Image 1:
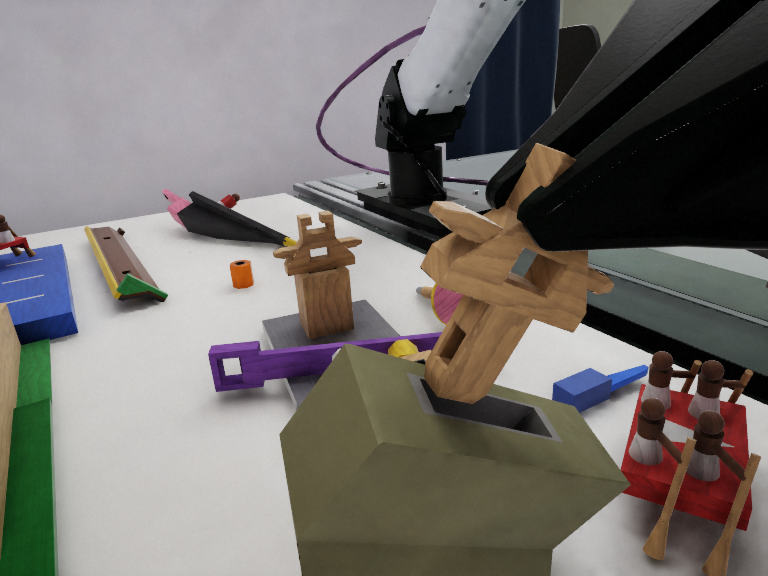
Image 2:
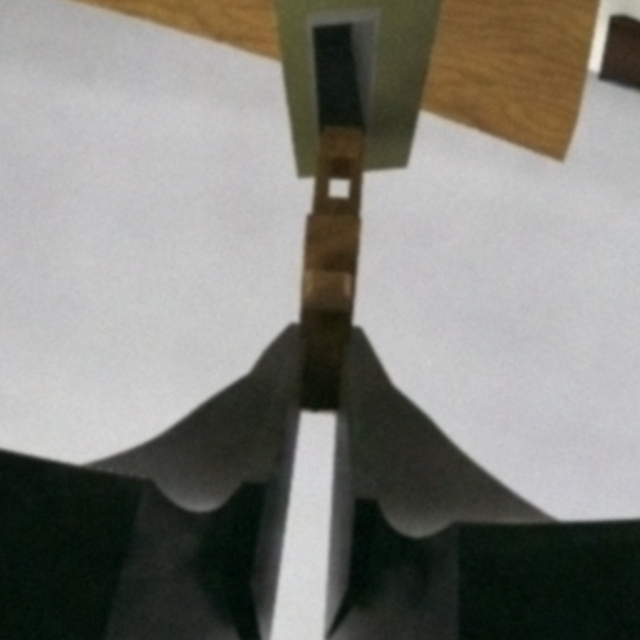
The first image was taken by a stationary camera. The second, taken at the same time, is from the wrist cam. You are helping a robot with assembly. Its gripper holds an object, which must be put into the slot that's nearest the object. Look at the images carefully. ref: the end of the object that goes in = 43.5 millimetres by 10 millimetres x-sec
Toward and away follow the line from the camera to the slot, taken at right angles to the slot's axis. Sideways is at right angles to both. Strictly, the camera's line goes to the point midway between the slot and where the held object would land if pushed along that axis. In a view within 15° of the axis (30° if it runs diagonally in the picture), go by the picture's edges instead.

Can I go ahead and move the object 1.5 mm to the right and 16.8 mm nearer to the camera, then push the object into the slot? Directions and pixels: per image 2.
Not yet. Swing the object's back end 11 degrees to the right, pivoting on its leading end. Then make that move, and slide it straight in.
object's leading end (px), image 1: (447, 391)
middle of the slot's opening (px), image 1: (489, 409)
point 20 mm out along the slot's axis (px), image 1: (539, 357)
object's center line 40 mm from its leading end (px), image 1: (531, 249)
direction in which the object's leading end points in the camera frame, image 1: [-0.44, 0.86, 0.27]
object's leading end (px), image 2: (343, 137)
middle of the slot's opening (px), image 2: (343, 89)
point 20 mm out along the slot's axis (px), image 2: (355, 177)
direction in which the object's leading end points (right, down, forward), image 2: [0.09, -0.94, 0.32]
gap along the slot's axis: 2.2 mm
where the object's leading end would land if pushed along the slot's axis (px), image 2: (341, 129)
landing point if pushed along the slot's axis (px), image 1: (442, 397)
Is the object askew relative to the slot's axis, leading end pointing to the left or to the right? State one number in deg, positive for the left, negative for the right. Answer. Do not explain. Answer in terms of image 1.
-10
